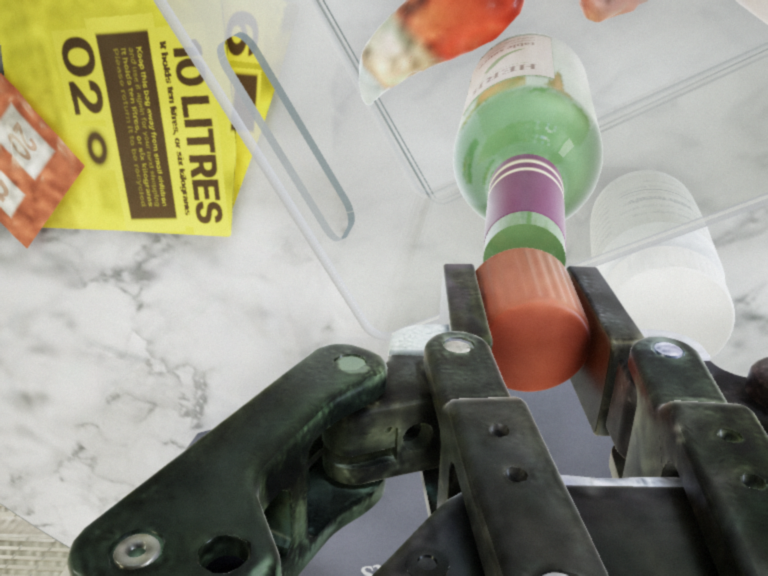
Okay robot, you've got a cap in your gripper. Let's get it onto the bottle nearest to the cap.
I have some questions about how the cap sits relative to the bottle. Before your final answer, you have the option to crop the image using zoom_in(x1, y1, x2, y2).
zoom_in(390, 160, 640, 410)
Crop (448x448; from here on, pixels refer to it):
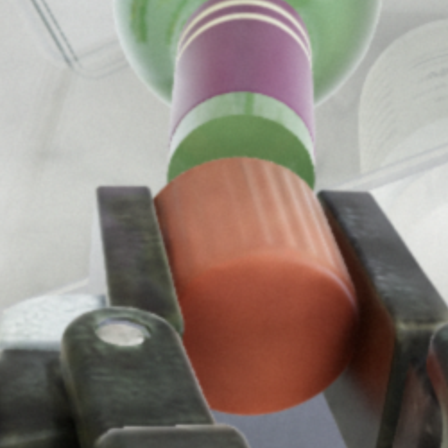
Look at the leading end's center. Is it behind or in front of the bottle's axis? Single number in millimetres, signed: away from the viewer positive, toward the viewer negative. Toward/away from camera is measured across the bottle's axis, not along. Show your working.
Leading end at (230, 238), bottle at (240, 180)
Gap along the axis ≈ 19.5 mm
Pushed straight on, it lands at (232, 169)
Its miss has a component of 11.4 px toward the viewer
Scale that way ≈ 6.33 px/mm
Offset = 11.4 / 6.33 = 1.8 mm
Final answer: -1.8
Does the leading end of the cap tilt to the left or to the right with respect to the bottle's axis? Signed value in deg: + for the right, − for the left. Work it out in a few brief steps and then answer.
Leading end at (230, 238)
20 mm back along its center line: (255, 330)
If it were straight, that would be at (227, 325)
The difference has a component of 28.7 px to the right
At about 8.89 px/mm, that's 28.7 / 8.89 = 3.2 mm
Its rear end leans asin(3.2 / 20) = 9° that way, so its leading end points to the left
Final answer: -9
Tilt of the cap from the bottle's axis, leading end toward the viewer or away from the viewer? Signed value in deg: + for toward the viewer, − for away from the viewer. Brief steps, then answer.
If it were straight, the cap would be seen about 30° from end-on
It's seen about 33° from end-on
Its rear end leans 33 - 30 = 3° away from the viewer, so its leading end points toward the viewer
Final answer: 3
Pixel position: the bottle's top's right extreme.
(315, 182)
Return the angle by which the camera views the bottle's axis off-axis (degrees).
27°
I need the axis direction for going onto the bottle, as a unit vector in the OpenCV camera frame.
[0.17, -0.49, 0.85]
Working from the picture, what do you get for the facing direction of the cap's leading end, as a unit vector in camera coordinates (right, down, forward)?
[0.01, -0.52, 0.85]
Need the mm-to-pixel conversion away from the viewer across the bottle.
6.3
